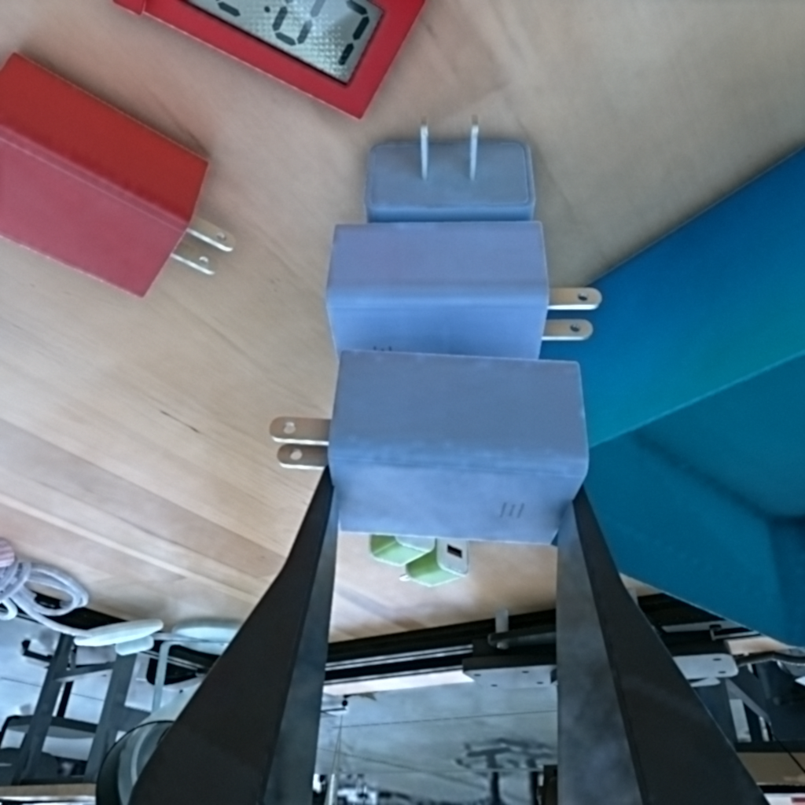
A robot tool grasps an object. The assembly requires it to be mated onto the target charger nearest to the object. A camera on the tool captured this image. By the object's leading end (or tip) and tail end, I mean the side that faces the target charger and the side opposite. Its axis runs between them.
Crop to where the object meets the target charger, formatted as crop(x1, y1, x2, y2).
crop(320, 220, 750, 650)
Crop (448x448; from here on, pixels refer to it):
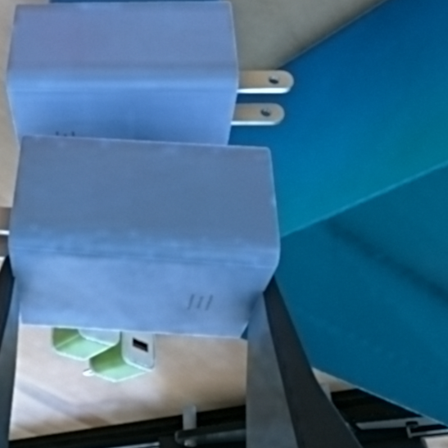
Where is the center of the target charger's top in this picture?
[121, 141]
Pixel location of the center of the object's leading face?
[138, 190]
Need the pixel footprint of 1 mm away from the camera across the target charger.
2.4
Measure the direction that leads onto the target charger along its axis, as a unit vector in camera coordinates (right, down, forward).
[0.04, -0.83, 0.56]
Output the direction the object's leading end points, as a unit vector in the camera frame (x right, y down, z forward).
[0.06, -0.83, 0.55]
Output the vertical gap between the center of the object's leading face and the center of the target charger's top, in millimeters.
14.2 mm
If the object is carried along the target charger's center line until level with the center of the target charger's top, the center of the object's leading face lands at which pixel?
[138, 144]
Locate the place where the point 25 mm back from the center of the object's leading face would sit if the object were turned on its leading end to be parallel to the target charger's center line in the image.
[138, 282]
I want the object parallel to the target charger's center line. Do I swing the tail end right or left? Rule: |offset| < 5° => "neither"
neither
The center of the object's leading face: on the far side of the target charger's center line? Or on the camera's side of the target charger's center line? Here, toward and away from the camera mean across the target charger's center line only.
far side
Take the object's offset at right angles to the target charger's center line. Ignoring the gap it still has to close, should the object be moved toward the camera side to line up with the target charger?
Yes
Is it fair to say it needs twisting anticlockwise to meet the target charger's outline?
Yes
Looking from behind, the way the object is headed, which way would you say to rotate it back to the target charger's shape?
Counterclockwise.
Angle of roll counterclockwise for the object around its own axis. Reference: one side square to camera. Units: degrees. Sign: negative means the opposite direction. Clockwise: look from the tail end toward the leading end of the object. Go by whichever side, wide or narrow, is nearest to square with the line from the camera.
-4
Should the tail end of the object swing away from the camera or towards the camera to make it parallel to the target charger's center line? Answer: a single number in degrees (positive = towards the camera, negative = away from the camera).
+1
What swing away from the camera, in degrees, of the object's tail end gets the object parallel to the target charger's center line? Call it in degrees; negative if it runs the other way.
-1
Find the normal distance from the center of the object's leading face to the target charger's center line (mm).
4.3 mm
